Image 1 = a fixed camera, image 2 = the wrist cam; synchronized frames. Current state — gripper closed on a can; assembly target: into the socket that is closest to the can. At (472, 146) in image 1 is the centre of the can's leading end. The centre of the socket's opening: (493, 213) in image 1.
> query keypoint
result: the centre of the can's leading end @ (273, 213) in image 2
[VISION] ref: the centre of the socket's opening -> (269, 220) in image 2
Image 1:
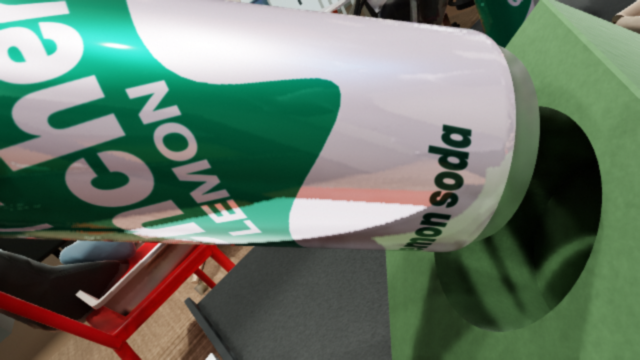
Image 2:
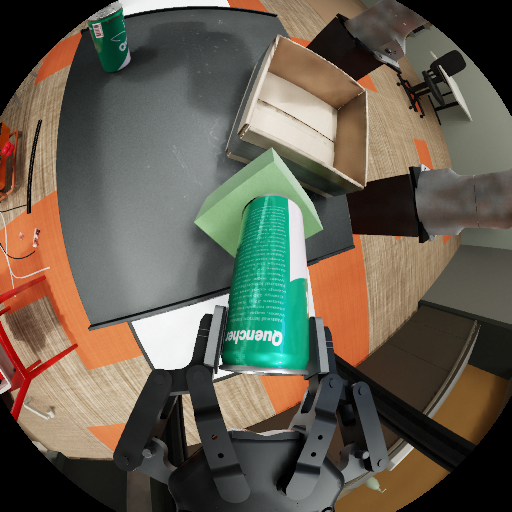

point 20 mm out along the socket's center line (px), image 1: (423, 194)
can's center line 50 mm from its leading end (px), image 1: (270, 131)
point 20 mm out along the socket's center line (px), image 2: (269, 231)
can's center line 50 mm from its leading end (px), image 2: (271, 258)
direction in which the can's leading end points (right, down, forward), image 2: [0.09, -0.81, 0.58]
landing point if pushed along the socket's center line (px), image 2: (272, 207)
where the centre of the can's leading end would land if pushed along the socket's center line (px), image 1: (510, 158)

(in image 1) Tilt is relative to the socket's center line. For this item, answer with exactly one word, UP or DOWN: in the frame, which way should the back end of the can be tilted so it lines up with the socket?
UP

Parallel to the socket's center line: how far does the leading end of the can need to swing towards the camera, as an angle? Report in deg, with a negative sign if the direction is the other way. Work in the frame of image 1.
0

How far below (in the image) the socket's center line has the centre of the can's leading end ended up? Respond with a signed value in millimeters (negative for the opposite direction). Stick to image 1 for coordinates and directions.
-14.8

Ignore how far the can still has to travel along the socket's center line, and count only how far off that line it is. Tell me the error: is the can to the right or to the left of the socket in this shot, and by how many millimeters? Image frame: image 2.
To the right, 3.7 millimeters

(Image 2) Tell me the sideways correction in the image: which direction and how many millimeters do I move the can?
Left, 3.7 mm
